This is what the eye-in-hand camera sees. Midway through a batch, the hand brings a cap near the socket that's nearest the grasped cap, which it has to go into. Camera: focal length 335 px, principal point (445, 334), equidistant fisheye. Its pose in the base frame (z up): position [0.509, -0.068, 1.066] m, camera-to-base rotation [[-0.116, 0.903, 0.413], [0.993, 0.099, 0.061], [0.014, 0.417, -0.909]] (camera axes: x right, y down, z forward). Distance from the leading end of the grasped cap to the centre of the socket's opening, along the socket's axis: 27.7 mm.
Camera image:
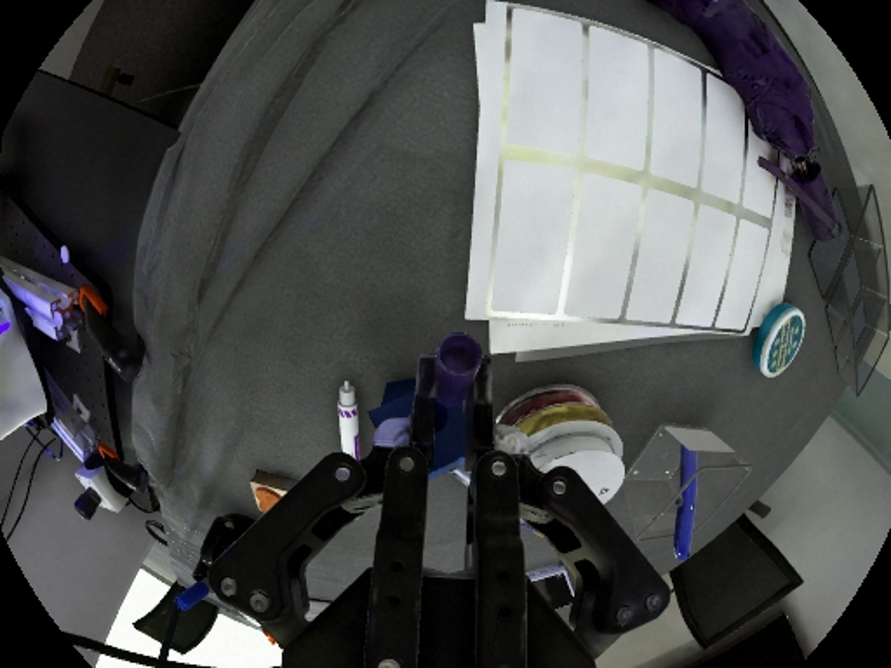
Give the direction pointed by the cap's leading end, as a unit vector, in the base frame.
[0.75, 0.05, -0.66]

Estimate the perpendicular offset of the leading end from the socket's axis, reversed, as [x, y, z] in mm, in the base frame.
[1.9, -6.2, 2.9]

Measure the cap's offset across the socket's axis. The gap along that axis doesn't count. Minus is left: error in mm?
5 mm

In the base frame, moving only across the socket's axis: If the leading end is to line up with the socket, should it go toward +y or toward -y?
-y

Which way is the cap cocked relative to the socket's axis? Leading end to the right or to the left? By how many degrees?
1° right

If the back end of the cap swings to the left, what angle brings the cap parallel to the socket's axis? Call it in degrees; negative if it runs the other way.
-1

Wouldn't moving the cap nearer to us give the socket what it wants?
Yes

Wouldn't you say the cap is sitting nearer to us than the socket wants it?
No

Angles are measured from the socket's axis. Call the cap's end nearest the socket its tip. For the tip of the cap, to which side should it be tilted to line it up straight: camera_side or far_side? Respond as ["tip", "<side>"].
["tip", "camera_side"]

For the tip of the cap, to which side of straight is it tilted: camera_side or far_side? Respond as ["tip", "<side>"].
["tip", "far_side"]

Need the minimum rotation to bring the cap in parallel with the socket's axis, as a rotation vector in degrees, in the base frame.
[-2, -8, -2]
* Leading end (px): (450, 390)
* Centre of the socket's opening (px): (431, 416)
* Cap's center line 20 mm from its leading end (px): (453, 377)
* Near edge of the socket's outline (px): (426, 431)
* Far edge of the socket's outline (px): (435, 400)
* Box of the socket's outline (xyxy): [414, 400, 448, 432]
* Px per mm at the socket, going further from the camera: 1.9
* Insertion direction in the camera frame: [-0.10, 0.52, 0.85]
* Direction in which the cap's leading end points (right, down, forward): [-0.05, 0.40, 0.91]
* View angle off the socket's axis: 18°
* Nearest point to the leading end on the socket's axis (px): (435, 396)
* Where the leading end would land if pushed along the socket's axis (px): (444, 410)
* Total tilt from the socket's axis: 8°
